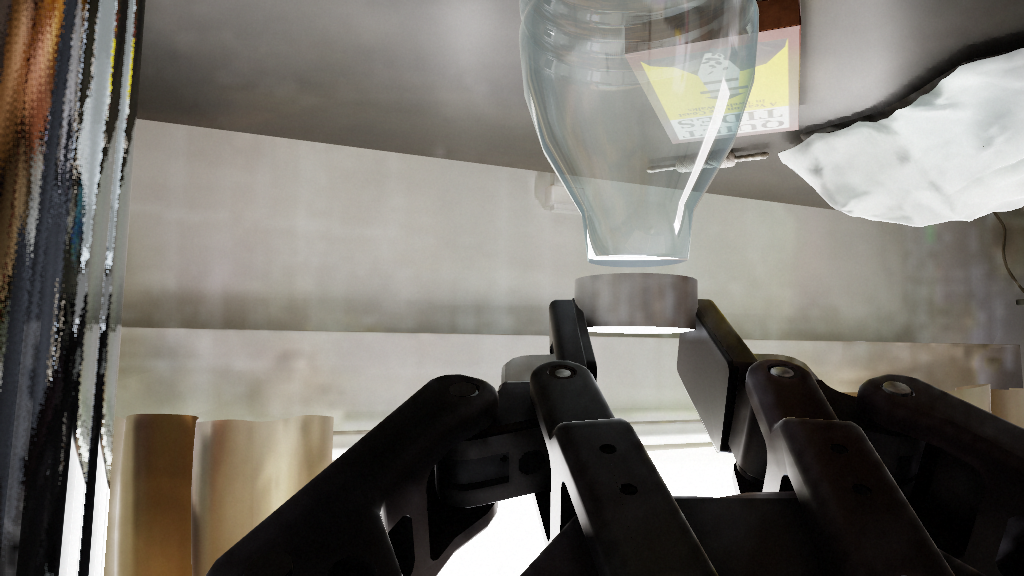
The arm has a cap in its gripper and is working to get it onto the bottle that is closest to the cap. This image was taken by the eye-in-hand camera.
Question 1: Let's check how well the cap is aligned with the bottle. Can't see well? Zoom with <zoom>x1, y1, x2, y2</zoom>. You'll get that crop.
<zoom>560, 220, 760, 420</zoom>
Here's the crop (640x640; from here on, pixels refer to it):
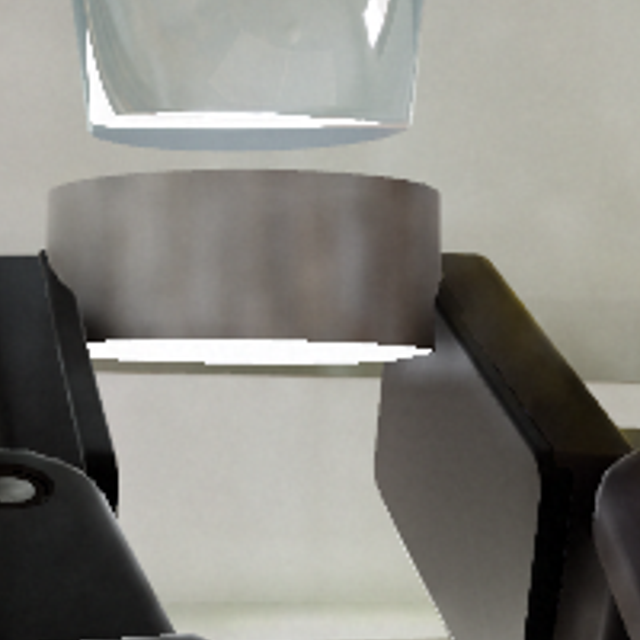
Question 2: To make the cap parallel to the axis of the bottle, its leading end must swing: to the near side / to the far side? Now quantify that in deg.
0°
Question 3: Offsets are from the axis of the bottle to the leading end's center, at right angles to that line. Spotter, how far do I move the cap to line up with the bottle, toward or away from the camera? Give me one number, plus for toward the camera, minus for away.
-3.9 mm
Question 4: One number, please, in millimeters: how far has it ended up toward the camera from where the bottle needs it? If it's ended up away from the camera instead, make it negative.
+3.9 mm
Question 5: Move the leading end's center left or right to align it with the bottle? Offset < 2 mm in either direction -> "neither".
neither
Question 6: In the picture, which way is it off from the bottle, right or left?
left
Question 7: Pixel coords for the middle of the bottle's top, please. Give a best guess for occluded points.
(248, 129)
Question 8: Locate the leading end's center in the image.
(240, 196)
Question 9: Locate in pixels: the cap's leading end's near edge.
(239, 168)
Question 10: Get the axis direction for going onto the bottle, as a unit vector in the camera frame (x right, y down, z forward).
[0.01, -0.99, 0.11]
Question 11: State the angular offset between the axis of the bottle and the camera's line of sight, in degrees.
81°
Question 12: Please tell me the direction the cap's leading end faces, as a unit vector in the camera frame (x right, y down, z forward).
[0.02, -0.99, 0.12]
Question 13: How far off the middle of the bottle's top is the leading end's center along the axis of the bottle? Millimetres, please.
5.8 mm
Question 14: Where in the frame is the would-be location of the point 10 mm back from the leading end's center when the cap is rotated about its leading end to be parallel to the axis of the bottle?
(241, 326)
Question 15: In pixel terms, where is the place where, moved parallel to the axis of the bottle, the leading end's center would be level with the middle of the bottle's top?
(238, 121)
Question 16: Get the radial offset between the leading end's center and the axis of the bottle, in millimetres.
4.0 mm
